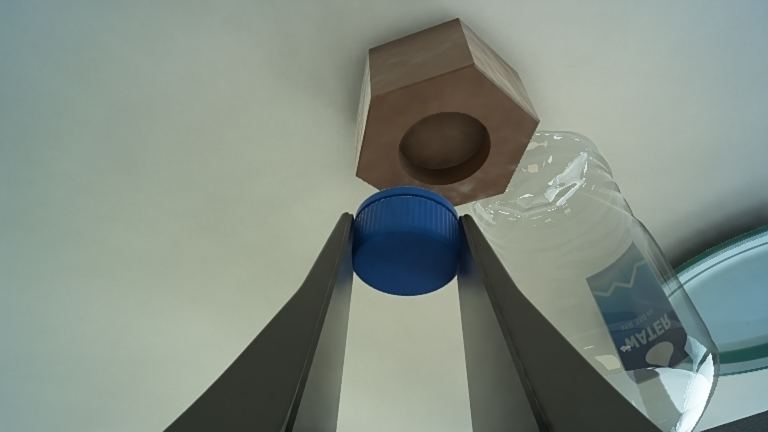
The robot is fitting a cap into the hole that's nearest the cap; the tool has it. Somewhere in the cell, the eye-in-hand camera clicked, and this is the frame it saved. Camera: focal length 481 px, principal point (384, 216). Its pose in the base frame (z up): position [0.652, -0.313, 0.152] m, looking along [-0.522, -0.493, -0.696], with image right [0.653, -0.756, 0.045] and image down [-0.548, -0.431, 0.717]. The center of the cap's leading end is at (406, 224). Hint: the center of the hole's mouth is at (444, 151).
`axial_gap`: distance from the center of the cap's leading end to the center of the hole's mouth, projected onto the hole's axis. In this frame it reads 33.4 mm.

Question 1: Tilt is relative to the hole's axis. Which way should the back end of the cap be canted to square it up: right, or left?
It should be canted right.

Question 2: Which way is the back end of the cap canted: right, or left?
It's canted left.

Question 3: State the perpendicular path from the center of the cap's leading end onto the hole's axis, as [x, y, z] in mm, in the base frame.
[10.1, -11.6, 0.0]

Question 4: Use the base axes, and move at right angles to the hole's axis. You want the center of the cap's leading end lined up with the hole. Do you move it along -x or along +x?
+x

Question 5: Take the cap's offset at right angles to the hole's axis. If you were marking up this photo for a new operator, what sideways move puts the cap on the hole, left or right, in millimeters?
Right, 15.1 mm

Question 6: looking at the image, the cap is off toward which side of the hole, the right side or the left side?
the left side

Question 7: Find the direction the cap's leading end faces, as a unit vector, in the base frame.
[0.06, -0.08, -0.99]

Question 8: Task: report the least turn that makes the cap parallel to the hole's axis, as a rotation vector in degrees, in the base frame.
[5, 4, 0]

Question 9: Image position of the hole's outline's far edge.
(448, 184)

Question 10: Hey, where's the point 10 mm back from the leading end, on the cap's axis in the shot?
(405, 251)

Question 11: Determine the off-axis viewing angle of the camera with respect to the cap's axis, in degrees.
47

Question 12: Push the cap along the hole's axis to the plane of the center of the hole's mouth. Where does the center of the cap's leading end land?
(398, 152)

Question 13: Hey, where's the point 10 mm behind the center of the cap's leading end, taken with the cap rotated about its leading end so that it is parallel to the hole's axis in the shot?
(409, 251)
